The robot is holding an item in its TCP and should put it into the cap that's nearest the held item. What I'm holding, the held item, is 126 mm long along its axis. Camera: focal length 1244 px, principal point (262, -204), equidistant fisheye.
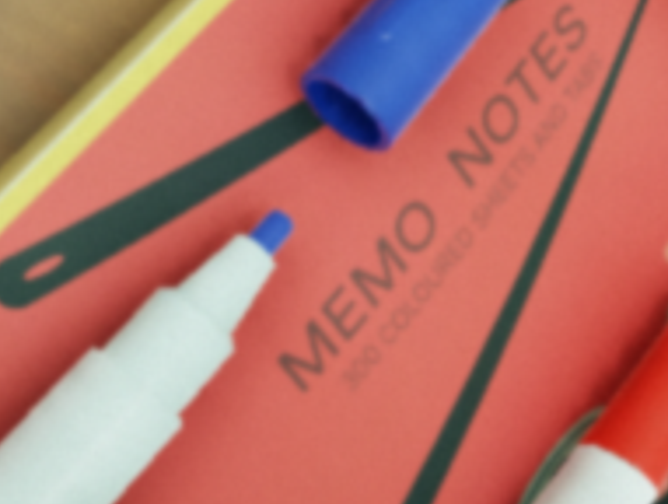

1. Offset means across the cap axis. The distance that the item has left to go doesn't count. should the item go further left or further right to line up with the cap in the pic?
further left

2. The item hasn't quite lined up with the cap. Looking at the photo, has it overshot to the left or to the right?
It has overshot to the right.

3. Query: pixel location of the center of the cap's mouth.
(344, 113)

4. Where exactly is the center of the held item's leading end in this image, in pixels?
(285, 216)

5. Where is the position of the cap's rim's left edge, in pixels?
(308, 83)

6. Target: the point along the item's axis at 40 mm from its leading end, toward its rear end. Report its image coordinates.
(76, 451)

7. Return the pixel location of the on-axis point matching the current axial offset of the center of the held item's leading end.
(269, 197)

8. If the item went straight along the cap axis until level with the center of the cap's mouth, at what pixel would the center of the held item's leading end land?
(358, 132)

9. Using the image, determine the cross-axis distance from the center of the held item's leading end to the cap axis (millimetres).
4 mm
